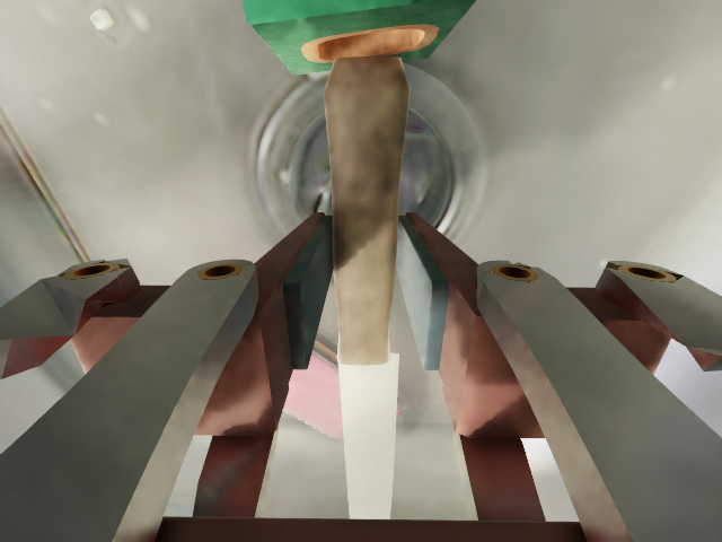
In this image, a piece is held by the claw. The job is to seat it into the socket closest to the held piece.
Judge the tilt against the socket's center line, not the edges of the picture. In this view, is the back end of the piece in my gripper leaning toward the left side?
Yes
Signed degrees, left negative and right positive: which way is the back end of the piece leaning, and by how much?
-7°
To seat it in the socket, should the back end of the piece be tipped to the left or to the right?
right
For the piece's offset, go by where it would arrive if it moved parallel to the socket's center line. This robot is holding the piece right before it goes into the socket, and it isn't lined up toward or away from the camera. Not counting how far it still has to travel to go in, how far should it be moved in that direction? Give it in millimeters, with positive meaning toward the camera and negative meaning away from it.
+2.9 mm
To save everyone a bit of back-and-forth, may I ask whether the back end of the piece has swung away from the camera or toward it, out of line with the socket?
Away
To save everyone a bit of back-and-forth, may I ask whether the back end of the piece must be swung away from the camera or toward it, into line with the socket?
Toward
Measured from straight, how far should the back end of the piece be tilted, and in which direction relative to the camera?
2°, toward the camera
